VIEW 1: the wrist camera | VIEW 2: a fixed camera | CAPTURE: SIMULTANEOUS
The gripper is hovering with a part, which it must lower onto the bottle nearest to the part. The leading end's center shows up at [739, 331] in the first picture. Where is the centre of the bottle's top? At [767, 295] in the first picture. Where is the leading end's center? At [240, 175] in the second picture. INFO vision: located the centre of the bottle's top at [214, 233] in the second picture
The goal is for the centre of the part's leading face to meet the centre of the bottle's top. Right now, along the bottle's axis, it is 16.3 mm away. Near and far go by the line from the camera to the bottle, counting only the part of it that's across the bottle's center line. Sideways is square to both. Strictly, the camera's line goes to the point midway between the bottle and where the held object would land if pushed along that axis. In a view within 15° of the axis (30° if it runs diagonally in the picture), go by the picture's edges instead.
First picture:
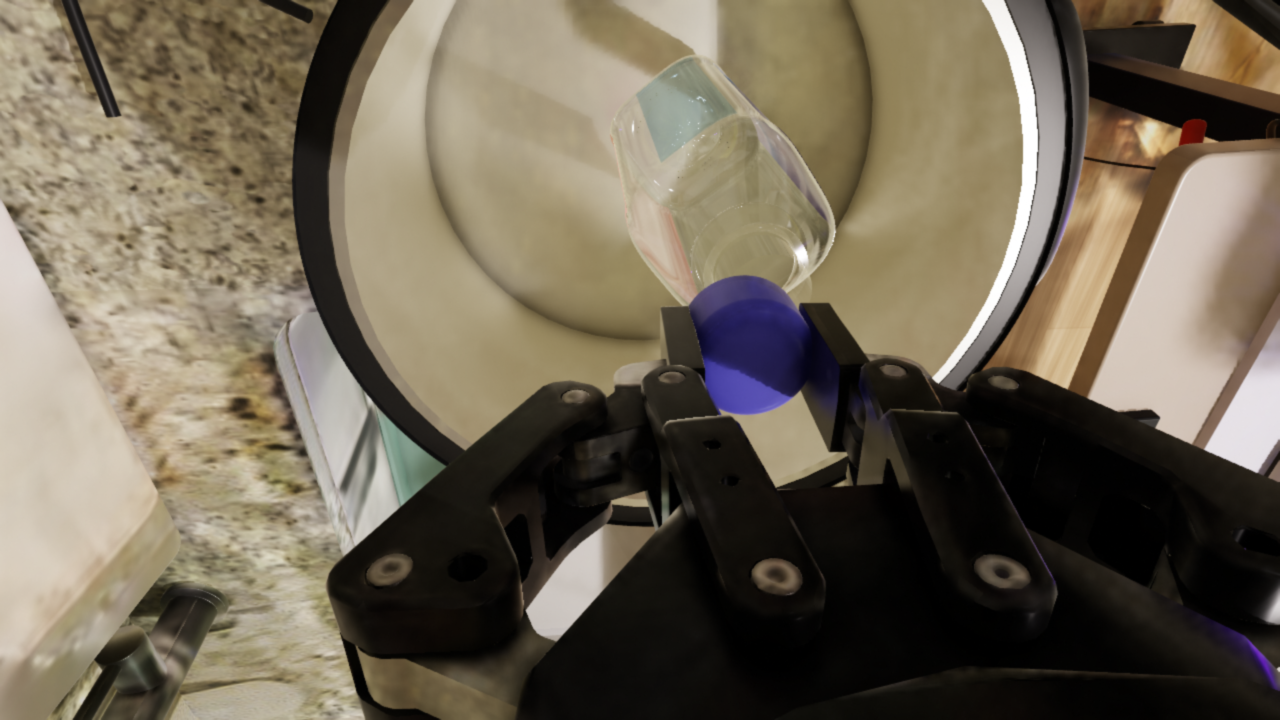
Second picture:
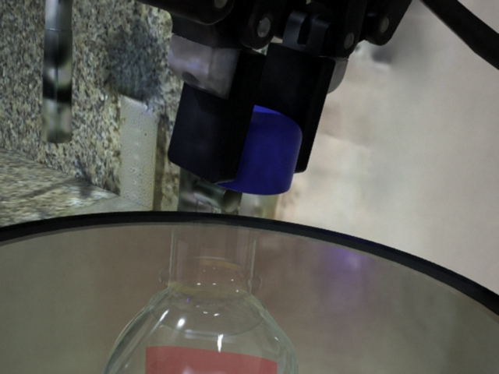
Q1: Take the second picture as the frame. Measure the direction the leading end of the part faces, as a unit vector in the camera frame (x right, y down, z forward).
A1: [-0.22, 0.92, 0.32]
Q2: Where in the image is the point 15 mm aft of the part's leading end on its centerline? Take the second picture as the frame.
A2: [251, 129]
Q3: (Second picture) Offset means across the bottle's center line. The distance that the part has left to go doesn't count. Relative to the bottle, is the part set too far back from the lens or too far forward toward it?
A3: Too far back from the lens, 9.5 mm.
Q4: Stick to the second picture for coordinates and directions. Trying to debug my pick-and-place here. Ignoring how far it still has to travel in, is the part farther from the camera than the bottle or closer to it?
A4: Farther
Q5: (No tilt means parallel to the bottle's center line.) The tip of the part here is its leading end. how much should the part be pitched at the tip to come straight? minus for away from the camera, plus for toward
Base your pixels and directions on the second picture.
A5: +4°
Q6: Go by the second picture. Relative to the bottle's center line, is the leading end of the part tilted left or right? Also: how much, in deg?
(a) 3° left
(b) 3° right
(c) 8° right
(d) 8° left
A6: d
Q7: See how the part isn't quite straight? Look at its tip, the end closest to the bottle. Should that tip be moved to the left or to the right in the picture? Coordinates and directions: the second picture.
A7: Right
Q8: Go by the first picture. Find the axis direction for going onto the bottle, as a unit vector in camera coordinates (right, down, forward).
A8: [-0.09, -0.56, 0.83]
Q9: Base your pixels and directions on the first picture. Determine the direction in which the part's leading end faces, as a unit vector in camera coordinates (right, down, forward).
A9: [-0.04, -0.44, 0.90]
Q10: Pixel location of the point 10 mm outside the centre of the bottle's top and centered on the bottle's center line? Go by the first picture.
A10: [776, 313]
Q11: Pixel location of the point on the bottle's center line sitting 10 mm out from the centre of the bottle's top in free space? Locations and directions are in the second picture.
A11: [216, 202]
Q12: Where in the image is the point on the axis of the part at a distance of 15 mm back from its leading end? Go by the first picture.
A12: [750, 356]
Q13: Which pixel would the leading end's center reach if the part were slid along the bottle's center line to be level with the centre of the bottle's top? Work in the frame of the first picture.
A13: [727, 301]
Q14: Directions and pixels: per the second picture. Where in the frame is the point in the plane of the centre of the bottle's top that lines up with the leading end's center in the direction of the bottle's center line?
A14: [236, 225]
